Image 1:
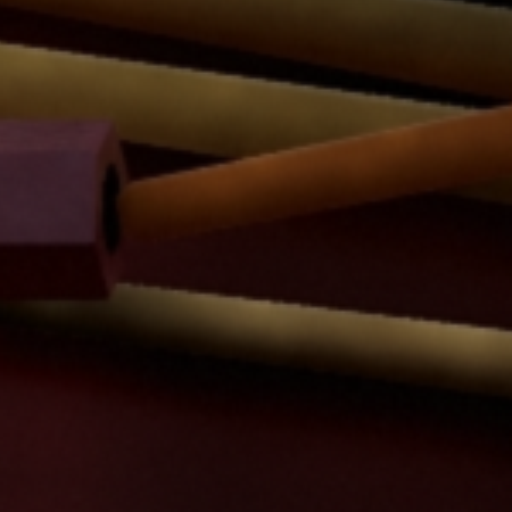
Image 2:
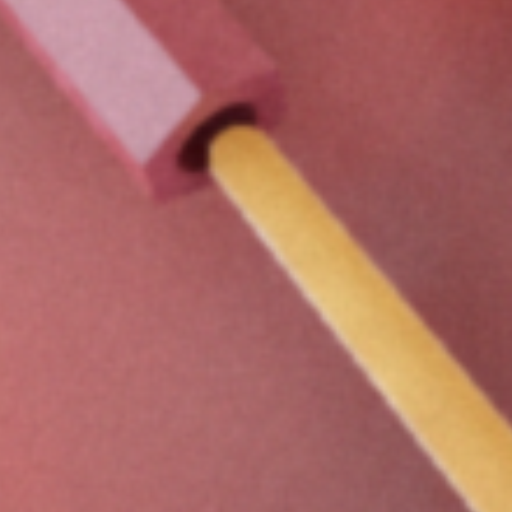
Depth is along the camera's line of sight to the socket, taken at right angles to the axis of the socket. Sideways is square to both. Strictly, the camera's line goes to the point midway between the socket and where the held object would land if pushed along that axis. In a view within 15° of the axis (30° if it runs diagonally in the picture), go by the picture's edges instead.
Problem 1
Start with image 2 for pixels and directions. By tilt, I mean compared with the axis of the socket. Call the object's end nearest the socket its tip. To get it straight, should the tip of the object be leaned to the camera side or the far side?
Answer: Lean it 11° to the camera side.
